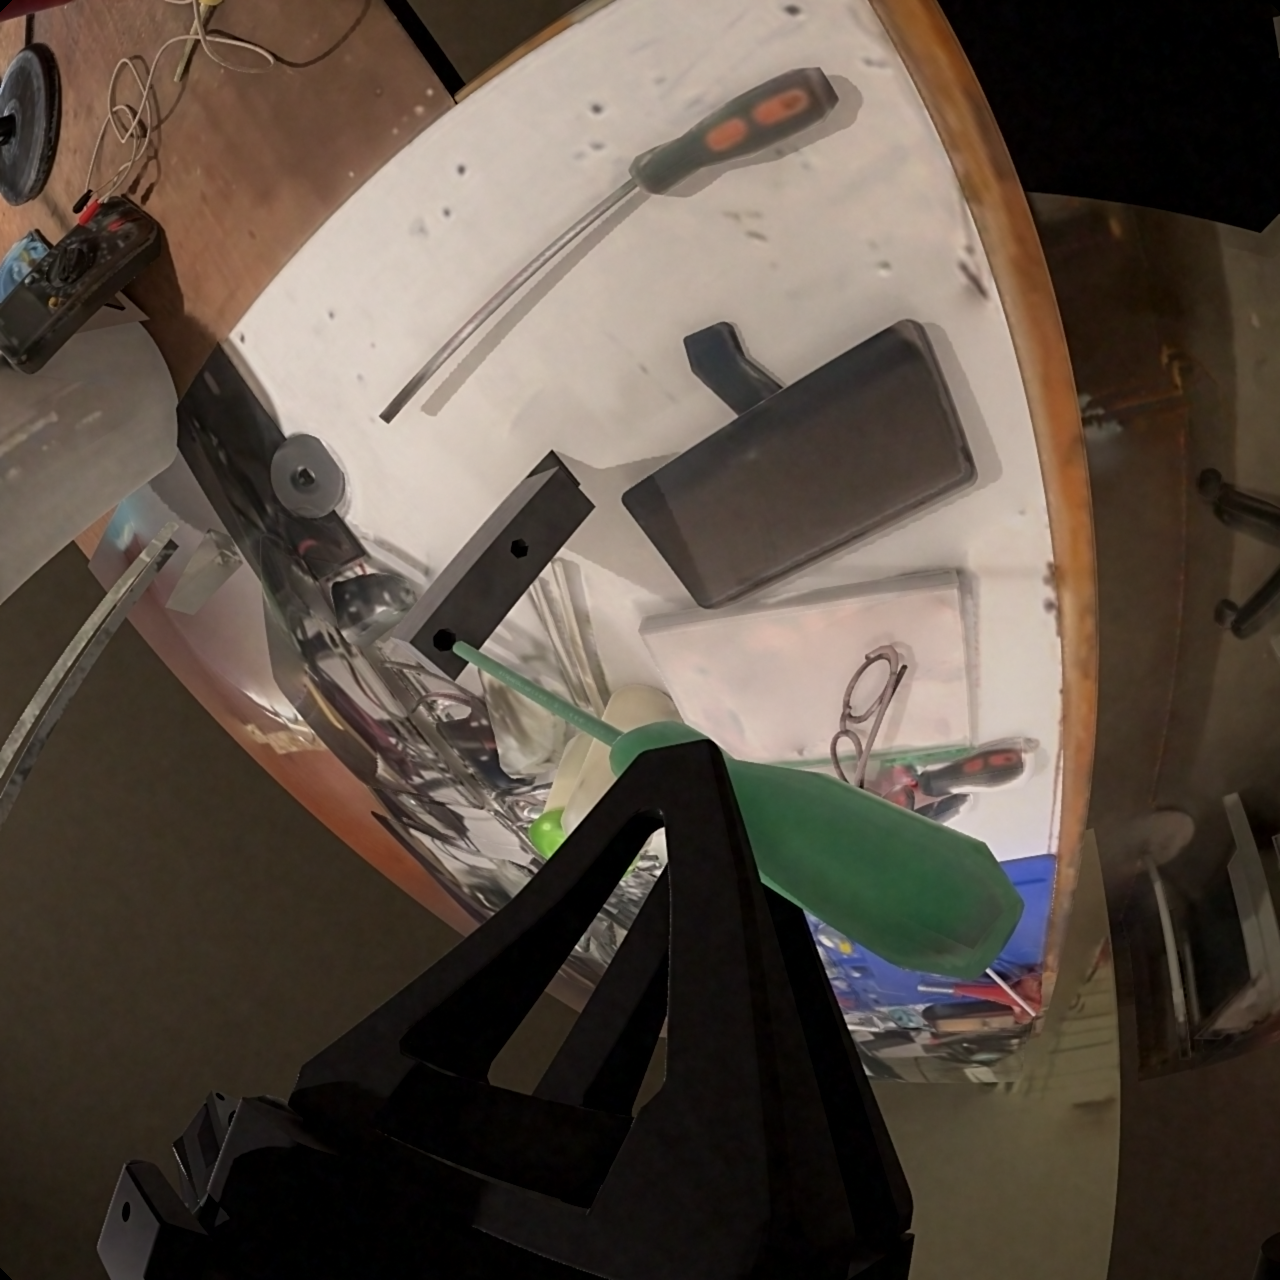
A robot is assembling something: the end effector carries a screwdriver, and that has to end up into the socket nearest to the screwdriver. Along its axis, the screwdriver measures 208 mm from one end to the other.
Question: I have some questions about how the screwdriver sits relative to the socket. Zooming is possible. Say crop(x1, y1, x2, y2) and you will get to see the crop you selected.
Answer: crop(420, 570, 520, 670)
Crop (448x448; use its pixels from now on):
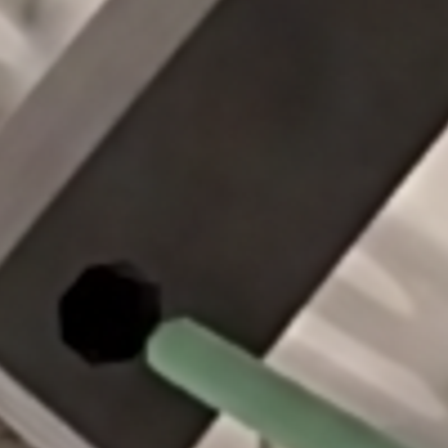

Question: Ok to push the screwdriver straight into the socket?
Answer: Not yet. Tilt the screwdriver's back end 6.2 deg up in the image, pivoting on its leading end. Shift the screwdriver 0.20 cm closer to the camera. Then guide it straight in.

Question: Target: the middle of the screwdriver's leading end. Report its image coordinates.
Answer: (174, 345)

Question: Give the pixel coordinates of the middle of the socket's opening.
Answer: (110, 311)

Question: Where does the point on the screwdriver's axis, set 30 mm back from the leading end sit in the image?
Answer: (289, 417)

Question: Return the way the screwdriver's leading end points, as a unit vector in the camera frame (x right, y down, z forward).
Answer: [-0.56, -0.18, 0.81]

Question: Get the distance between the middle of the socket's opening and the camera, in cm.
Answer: 25.6 cm

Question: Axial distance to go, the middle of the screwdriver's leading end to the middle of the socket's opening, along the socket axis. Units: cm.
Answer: 1.43 cm

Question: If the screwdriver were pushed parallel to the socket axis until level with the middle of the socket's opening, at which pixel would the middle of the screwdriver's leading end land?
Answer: (127, 333)

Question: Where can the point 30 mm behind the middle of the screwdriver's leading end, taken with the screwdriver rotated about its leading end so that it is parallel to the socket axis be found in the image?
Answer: (292, 375)
